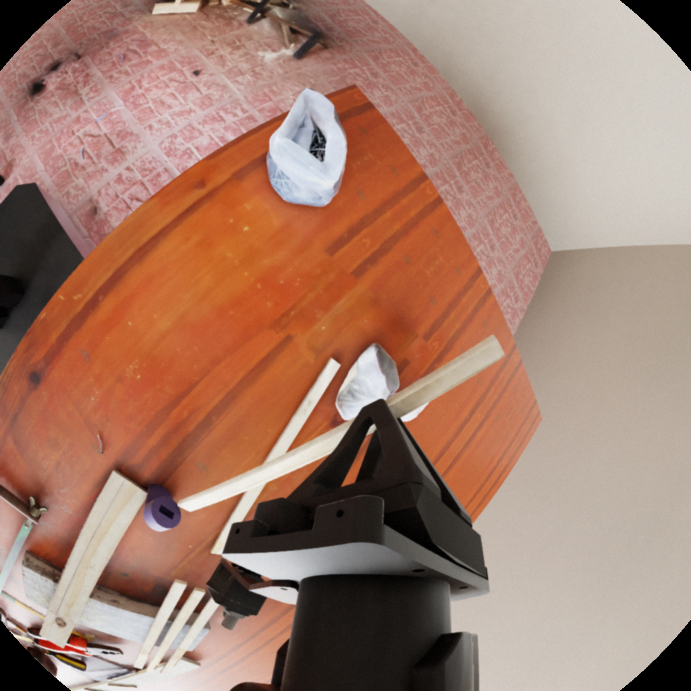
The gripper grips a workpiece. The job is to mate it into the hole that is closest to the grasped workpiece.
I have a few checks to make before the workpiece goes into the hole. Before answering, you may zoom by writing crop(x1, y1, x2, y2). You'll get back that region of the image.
crop(150, 460, 250, 560)
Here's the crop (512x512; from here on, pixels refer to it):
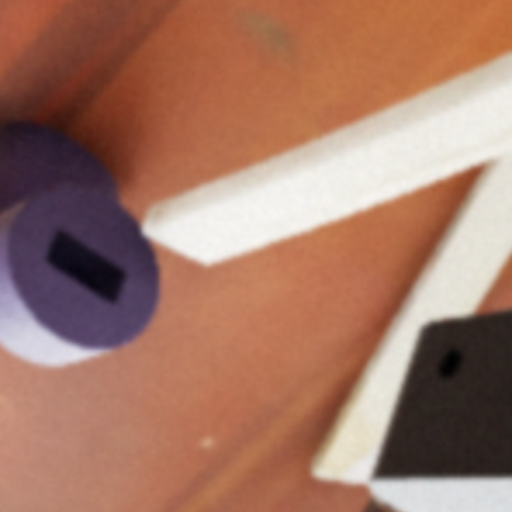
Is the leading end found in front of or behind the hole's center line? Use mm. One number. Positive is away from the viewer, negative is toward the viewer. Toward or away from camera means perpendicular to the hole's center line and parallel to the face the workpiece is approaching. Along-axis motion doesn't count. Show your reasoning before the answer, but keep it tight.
Leading end at (176,236), hole at (86,266)
Gap along the axis ≈ 10.4 mm
Pushed straight in, it lands at (154,246)
Its miss has a component of 70.5 px away from the viewer
Scale that way ≈ 4.13 px/mm
Offset = 70.5 / 4.13 = 17.1 mm
Answer: 17.1
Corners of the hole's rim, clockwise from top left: (58,227), (127,273), (114,305), (43,260)
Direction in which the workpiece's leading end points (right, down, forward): [-0.79, 0.52, 0.31]
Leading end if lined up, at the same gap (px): (106,257)
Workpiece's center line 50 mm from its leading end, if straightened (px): (299,181)
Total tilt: 1°
